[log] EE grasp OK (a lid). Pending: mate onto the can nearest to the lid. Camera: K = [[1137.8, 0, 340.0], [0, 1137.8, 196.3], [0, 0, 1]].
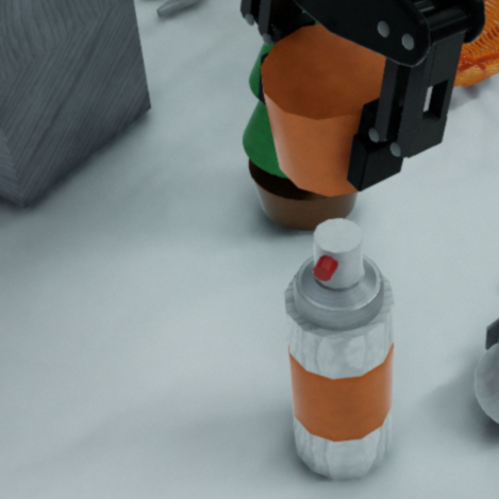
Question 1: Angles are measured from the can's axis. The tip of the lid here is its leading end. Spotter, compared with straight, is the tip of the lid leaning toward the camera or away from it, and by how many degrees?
Away from the camera, 9.9°
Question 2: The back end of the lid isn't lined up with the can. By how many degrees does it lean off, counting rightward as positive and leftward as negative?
-4.5°
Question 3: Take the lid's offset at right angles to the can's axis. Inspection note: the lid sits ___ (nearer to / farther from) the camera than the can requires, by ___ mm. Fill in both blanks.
Farther from, 4.7 mm
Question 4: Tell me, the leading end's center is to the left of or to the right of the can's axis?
right
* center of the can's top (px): [337, 235]
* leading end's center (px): [337, 147]
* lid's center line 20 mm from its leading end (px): [332, 109]
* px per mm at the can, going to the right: 2.7
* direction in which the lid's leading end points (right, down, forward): [0.09, 0.60, 0.80]
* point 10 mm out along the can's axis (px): [337, 215]
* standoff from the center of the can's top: 38.5 mm
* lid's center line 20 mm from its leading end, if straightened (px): [336, 102]
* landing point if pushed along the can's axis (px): [339, 226]
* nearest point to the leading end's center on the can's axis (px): [336, 156]
